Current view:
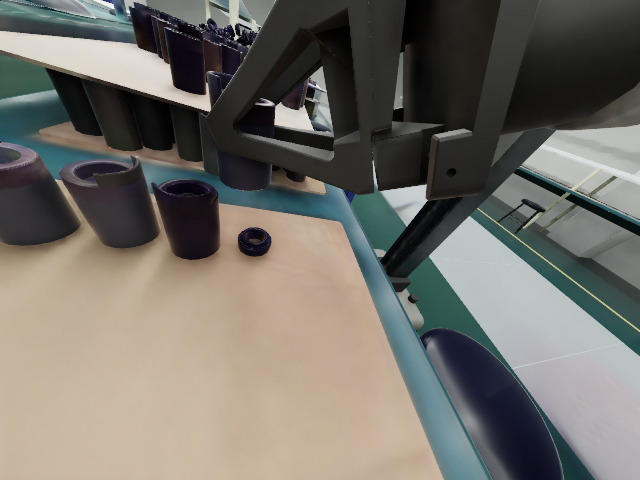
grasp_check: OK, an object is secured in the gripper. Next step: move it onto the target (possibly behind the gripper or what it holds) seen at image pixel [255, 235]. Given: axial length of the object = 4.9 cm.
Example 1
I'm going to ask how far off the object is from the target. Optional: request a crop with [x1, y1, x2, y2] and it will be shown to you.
[150, 60, 340, 250]
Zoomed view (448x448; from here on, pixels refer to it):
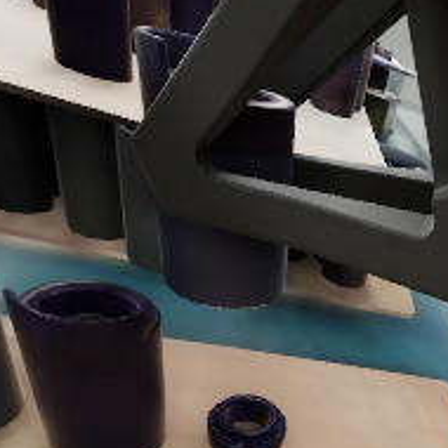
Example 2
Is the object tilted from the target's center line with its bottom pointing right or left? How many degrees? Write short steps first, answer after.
Bottom at (227, 282)
30 mm back along its center line: (223, 157)
If it were straight, that would be at (234, 161)
The difference has a component of 10.9 px left
At about 4.88 px/mm, that's 10.9 / 4.88 = 2.2 mm
Its tail end leans asin(2.2 / 30) = 4° that way, so its bottom points right
So: 4° right
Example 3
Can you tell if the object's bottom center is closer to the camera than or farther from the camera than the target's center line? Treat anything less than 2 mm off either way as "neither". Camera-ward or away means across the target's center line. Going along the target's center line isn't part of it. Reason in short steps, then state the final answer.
Bottom at (227, 282), target at (249, 413)
Gap along the axis ≈ 41.0 mm
Pushed straight on, it lands at (220, 396)
Its miss has a component of 14.2 px farther from the camera
Scale that way ≈ 2.05 px/mm
Offset = 14.2 / 2.05 = 6.9 mm
So: farther
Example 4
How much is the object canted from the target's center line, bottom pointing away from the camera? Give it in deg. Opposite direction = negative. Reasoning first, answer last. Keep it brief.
Bottom at (227, 282)
30 mm back along its center line: (223, 157)
If it were straight, that would be at (234, 161)
The difference has a component of 1.4 px farther from the camera
At about 1.29 px/mm, that's 1.4 / 1.29 = 1.1 mm
Its tail end leans asin(1.1 / 30) = 2° that way, so its bottom points closer to the camera
So: -2
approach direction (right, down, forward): [-0.30, 0.71, 0.63]
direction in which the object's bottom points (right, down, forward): [-0.22, 0.74, 0.63]
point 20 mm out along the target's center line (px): (254, 364)
